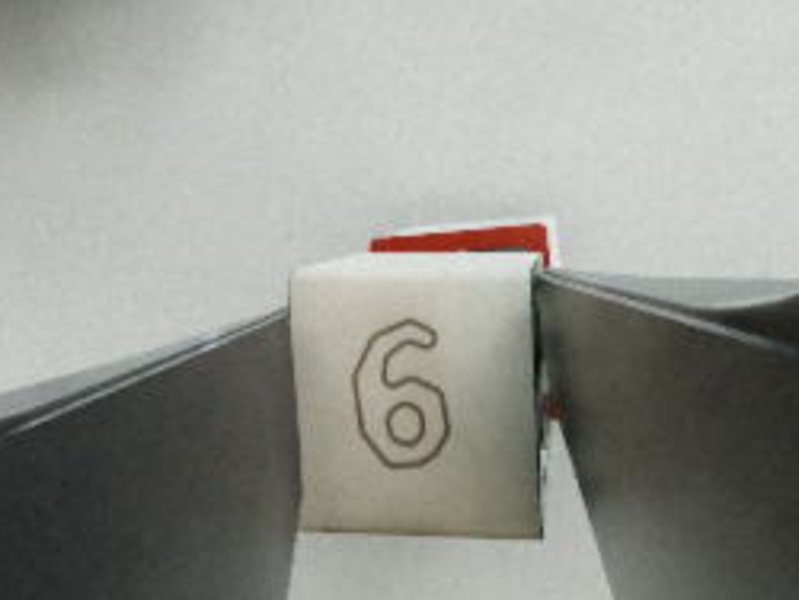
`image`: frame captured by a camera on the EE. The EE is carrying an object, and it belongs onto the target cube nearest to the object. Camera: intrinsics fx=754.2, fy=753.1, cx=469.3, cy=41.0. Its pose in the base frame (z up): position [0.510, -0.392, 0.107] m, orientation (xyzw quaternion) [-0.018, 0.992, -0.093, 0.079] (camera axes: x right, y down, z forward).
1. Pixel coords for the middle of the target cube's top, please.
x=464, y=325
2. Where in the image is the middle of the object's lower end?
x=451, y=349
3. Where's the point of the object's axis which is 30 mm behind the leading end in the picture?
x=408, y=401
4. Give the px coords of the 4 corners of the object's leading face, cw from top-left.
x=358, y=252, x=544, y=250, x=552, y=455, x=356, y=450
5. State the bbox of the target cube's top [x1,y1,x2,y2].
[367, 221, 569, 431]
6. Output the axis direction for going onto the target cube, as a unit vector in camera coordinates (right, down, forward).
[0.15, 0.19, 0.97]
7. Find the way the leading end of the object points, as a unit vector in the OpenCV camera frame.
[0.14, 0.19, 0.97]
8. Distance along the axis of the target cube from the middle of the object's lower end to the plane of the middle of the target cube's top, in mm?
Unclear from nearly end-on: probably 0 to 8 mm. A look from the side would help.
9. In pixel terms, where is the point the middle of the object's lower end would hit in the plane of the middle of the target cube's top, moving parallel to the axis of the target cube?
x=453, y=347
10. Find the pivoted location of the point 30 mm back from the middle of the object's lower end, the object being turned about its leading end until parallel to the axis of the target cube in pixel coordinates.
x=406, y=402
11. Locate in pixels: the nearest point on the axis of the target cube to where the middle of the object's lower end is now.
x=462, y=327
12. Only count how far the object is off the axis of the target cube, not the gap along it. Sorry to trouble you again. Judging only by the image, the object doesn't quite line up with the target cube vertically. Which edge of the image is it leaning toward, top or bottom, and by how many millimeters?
Bottom, 3.3 mm
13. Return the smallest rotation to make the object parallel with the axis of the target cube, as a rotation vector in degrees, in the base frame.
[0, 1, 0]
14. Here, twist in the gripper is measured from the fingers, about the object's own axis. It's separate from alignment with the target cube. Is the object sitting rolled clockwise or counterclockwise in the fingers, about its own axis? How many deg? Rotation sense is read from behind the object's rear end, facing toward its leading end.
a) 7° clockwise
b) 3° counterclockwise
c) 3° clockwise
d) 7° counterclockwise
a
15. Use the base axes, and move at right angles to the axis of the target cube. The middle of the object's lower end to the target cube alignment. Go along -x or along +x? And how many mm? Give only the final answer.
-x, 1.6 mm
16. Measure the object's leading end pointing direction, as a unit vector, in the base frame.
[0.01, 0.01, -1.00]
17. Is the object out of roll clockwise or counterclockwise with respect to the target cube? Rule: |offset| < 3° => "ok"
clockwise
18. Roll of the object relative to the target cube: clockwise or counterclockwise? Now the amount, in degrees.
clockwise, 4°
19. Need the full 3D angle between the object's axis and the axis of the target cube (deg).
1°
